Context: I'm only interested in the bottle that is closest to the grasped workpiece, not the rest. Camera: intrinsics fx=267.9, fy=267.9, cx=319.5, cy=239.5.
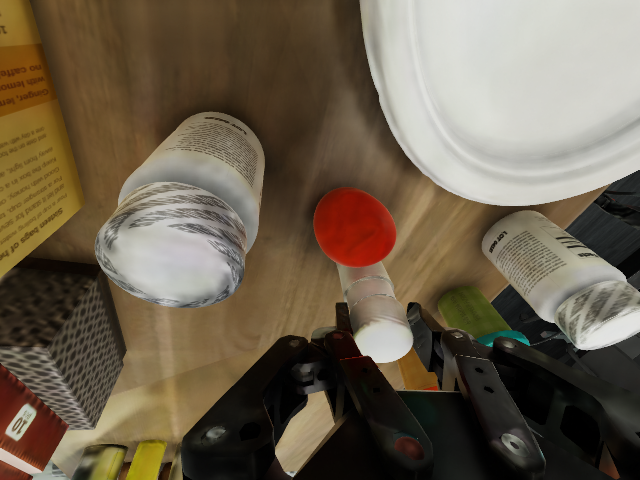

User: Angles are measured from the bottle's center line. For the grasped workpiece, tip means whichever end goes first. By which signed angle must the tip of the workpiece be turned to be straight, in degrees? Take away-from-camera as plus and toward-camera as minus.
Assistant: -11°

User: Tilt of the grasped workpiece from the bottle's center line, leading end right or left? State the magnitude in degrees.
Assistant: Right, 3°

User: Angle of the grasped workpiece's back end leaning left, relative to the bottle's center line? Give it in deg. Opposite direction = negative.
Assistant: 3

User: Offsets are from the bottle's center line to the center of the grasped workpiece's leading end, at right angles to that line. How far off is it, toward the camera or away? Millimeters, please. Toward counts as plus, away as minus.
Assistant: +1.6 mm

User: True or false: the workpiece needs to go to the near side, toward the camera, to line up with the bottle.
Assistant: False
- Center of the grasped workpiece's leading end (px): (376, 316)
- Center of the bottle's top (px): (374, 309)
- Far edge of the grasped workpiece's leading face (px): (382, 335)
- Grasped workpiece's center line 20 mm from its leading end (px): (383, 344)
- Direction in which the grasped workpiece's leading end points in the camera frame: [0.01, -0.49, 0.87]
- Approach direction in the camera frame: [-0.11, -0.62, 0.77]
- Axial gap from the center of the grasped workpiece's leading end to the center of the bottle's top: 5.9 mm
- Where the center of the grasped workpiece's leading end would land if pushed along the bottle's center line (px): (373, 308)
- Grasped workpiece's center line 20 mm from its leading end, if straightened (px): (386, 348)
